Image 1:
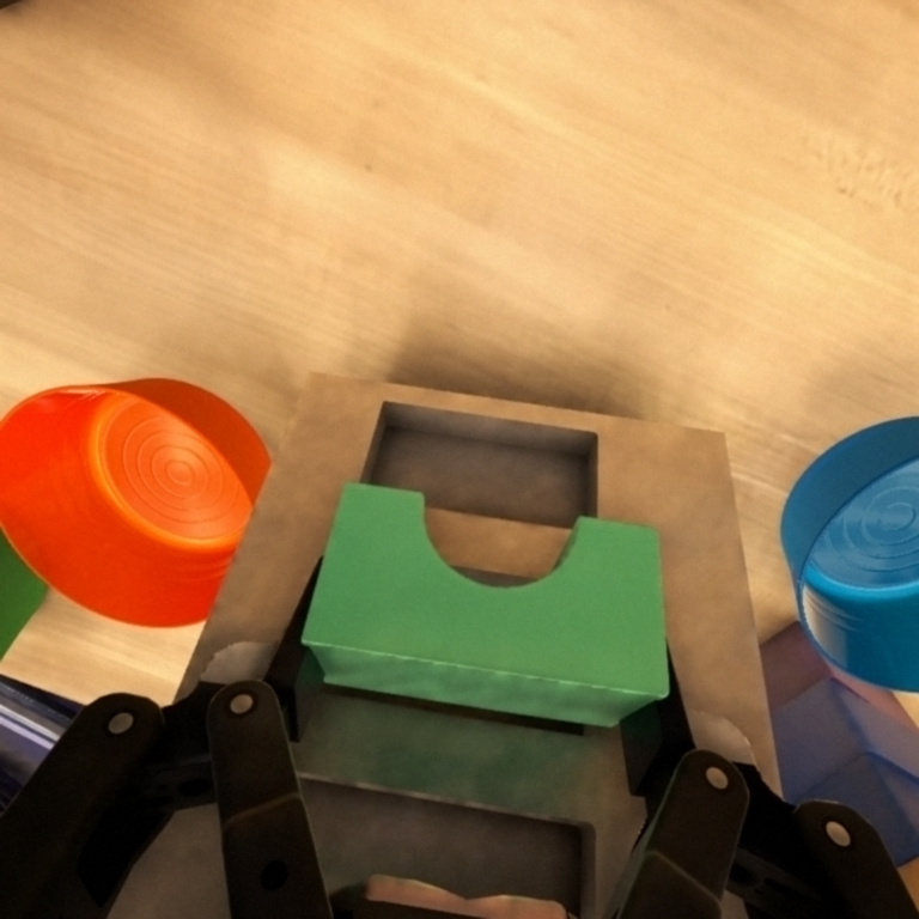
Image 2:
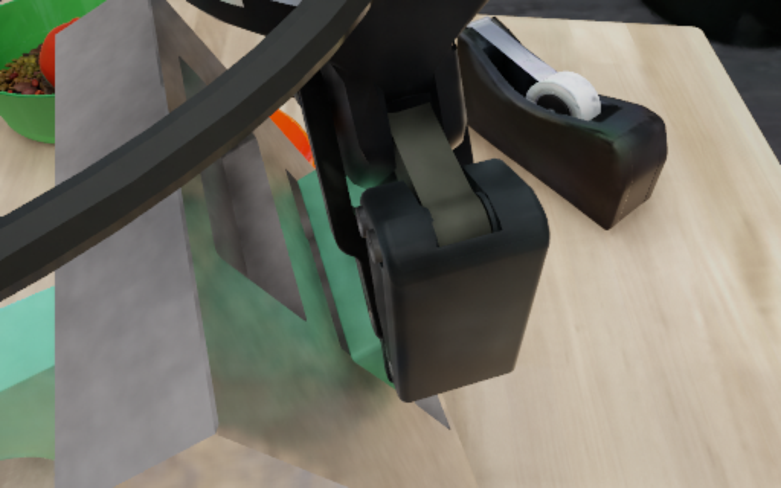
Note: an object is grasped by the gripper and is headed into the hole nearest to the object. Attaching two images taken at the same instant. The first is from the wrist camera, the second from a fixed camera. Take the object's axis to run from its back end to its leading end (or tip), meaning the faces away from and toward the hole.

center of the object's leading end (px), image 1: [477, 631]
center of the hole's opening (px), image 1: [457, 635]
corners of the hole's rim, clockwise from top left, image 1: [339, 547], [597, 588], [596, 739], [297, 688]
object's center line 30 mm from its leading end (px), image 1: [487, 592]
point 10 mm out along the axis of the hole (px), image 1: [459, 622]
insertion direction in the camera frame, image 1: [-0.06, 0.58, 0.82]
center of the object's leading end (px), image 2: [347, 285]
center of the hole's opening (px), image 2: [337, 274]
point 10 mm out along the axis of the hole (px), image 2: [362, 261]
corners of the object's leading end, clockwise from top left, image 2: [294, 180], [346, 230], [404, 396], [350, 361]
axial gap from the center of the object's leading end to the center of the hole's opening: 1.8 mm
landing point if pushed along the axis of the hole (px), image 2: [343, 287]
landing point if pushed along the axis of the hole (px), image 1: [476, 633]
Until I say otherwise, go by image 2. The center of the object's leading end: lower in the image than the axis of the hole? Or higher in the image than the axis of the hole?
lower
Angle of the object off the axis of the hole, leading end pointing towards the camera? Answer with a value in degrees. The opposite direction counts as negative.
-1
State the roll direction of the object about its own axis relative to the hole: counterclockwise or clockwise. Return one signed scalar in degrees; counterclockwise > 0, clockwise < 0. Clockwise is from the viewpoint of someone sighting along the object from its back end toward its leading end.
1
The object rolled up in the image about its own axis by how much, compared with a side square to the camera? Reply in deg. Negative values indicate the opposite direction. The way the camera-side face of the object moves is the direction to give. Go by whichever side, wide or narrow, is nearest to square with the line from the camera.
35
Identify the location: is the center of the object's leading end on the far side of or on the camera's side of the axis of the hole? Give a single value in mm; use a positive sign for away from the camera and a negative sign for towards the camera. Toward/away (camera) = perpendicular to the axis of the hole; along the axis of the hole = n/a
-2.1
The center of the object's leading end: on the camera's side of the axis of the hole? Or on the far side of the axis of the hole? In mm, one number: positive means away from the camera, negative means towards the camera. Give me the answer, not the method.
-2.1
